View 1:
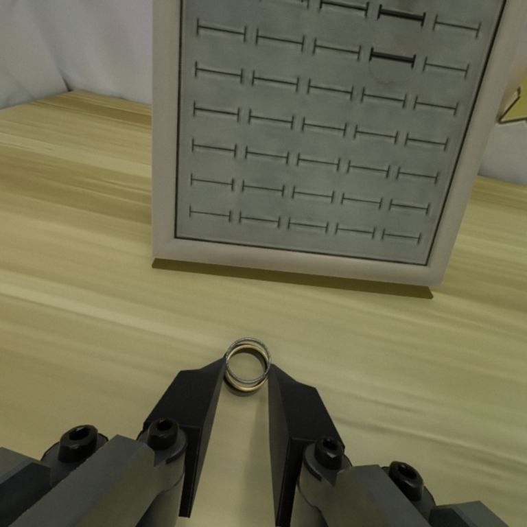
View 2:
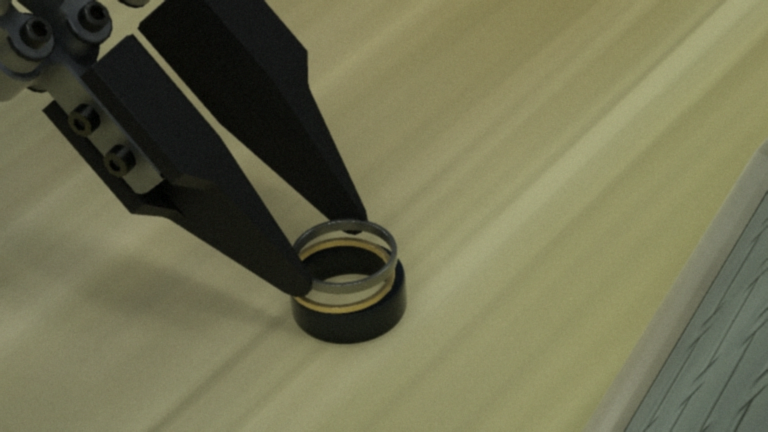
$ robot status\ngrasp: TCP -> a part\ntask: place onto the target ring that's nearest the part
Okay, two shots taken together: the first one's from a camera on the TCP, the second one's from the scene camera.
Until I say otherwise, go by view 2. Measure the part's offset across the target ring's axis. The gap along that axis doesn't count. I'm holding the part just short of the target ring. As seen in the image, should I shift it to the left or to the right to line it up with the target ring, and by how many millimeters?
To the left, 1.0 mm
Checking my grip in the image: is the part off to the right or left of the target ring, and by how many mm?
Right, 1.0 mm
